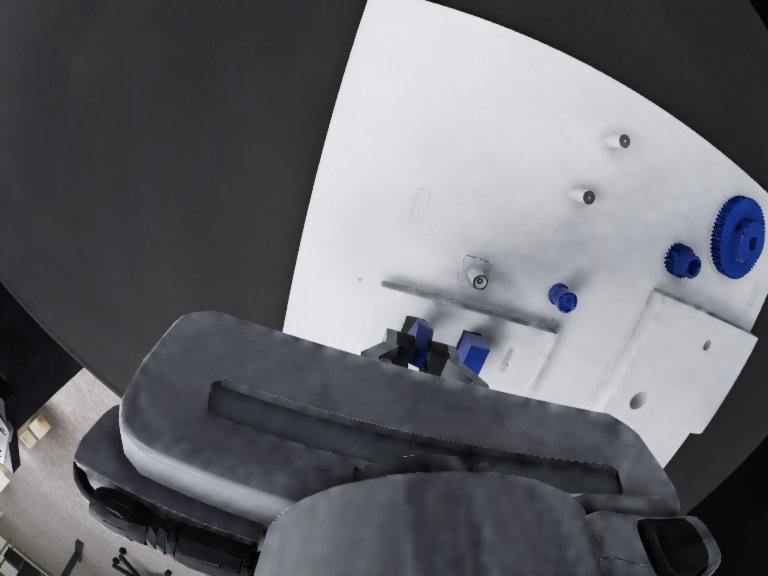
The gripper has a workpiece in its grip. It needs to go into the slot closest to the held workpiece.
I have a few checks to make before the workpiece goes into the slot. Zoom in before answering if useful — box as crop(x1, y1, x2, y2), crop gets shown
crop(350, 280, 460, 390)
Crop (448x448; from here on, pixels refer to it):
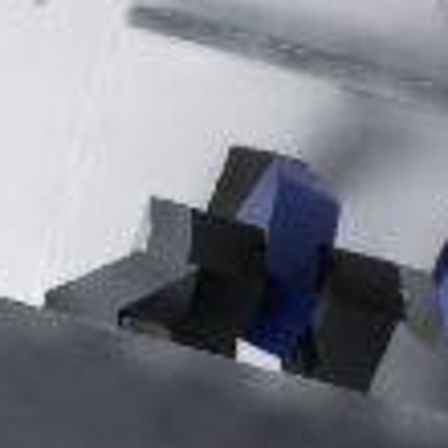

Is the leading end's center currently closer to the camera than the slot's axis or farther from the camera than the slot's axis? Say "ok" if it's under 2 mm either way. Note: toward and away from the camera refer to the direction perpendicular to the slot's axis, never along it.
closer

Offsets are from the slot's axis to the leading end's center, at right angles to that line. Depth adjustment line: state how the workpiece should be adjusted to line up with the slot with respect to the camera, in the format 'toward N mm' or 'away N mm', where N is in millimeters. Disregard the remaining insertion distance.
away 4.8 mm

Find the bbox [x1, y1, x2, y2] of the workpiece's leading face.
[208, 152, 319, 276]

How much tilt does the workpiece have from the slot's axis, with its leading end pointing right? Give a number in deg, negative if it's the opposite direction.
1

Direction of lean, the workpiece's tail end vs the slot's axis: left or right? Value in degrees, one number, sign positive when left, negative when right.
1

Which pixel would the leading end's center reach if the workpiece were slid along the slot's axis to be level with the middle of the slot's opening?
(260, 194)

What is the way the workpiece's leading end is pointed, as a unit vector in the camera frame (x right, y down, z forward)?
[0.03, -0.35, 0.94]

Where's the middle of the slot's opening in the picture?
(246, 225)

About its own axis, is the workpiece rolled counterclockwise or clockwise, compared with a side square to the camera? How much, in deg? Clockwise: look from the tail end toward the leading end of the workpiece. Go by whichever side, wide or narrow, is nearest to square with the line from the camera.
36° clockwise

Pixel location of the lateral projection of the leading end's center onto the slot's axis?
(248, 247)

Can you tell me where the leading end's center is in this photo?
(263, 215)

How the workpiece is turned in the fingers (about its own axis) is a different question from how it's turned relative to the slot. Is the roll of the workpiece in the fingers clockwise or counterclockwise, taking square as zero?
clockwise

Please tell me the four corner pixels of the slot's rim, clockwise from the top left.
(239, 156), (296, 171), (252, 290), (197, 276)

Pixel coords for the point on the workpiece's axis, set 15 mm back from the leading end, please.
(267, 268)

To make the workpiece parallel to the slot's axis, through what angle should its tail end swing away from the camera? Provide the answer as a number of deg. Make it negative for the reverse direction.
0

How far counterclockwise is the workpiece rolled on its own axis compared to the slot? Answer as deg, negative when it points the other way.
-14

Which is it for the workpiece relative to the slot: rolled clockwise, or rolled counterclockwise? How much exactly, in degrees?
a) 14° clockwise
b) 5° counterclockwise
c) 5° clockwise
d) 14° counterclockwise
a
